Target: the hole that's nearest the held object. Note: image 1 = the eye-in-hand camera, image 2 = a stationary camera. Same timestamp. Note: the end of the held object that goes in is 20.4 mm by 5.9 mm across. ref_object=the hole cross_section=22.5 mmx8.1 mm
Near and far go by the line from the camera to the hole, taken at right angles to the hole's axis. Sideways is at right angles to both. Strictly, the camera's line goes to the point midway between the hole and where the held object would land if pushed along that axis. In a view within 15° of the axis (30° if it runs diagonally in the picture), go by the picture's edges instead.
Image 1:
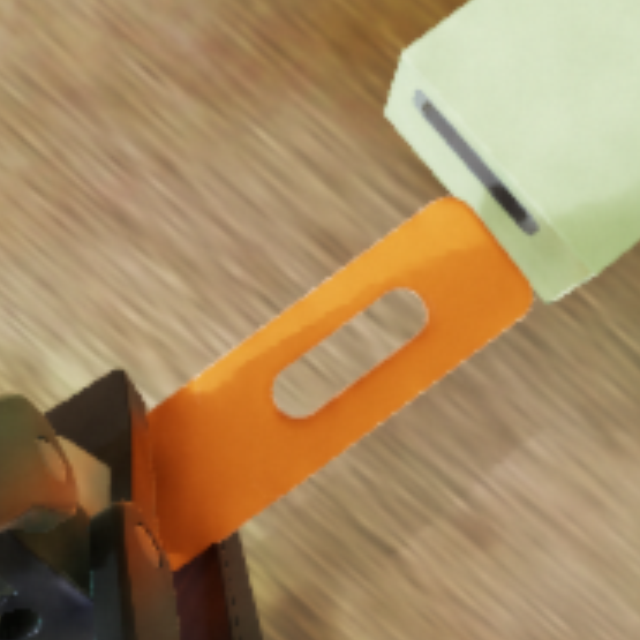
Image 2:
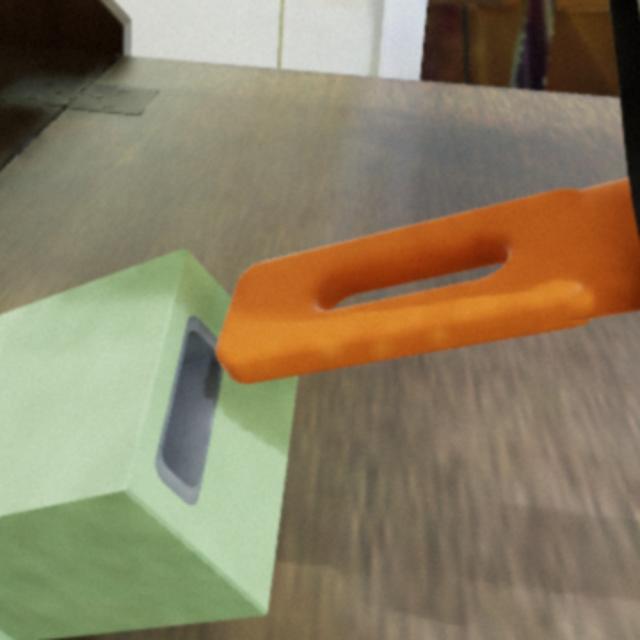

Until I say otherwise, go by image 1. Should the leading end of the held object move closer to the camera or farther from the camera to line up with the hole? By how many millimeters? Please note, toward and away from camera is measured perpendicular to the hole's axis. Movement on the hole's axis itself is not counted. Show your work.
Image 1: leading end at x=497, y=242, hole at x=473, y=161
Image 2: leading end at x=232, y=325, hole at x=192, y=405
Let g be the gap along the axis, d the offset away from image 1's camera, and s the offset downward in image 1
s ≈ 11.2 mm
In image 1 it looks 4.7 mm out along the axis: 0.96 g + 0.27 d - 0.01 s = 4.7
In image 2 it looks -9.4 mm across the axis (down is positive): 0.72 d - 0.7 s = -9.4
Solving: g = 5.6 mm, d = -2.2 mm
Final answer: farther, 2.2 mm
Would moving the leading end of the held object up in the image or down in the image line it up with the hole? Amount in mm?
up, 11.2 mm
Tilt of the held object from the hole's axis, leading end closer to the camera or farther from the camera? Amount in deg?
closer, 4 degrees
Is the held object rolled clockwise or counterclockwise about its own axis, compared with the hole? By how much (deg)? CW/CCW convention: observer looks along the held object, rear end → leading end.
clockwise, 6 degrees
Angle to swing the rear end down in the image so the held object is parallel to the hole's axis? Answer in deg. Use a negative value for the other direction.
1
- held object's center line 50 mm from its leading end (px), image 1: x=222, y=449
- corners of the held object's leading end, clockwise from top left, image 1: x=454, y=193, x=460, y=189, x=543, y=294, x=534, y=294
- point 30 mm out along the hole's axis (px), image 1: x=317, y=282
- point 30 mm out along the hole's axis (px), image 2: x=389, y=355
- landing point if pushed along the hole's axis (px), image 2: x=200, y=335
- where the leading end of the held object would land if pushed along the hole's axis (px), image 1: x=526, y=219
